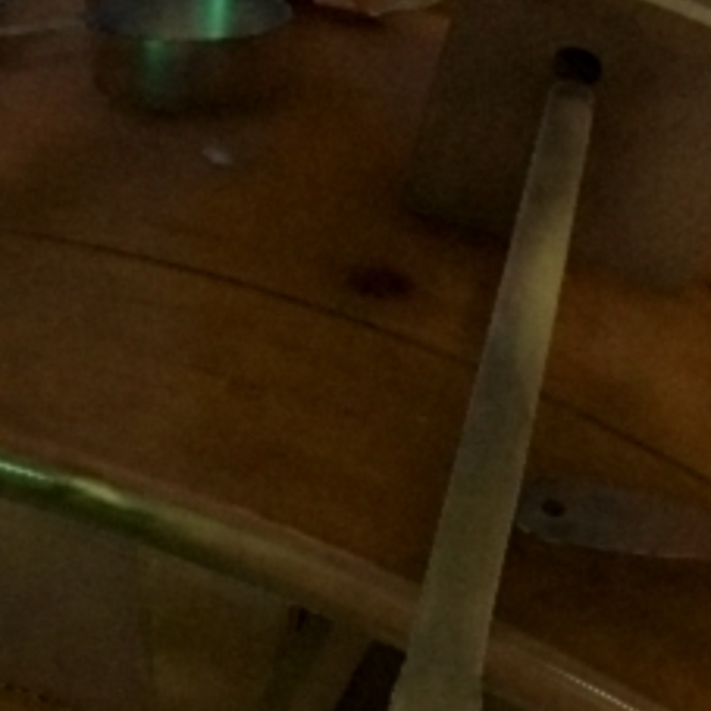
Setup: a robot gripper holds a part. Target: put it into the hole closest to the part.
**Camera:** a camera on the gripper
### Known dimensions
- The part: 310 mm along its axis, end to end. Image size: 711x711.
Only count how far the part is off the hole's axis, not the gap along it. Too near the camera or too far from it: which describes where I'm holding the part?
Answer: Too far from it.
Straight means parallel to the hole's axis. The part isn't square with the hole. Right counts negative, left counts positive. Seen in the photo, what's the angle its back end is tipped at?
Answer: 1.5°
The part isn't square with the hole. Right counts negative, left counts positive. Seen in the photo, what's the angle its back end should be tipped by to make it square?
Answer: -1.5°
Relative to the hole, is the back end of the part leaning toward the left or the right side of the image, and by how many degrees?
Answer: Toward the left side, 1.5 degrees
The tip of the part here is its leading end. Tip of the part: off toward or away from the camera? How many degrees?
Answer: Toward, 7.5°
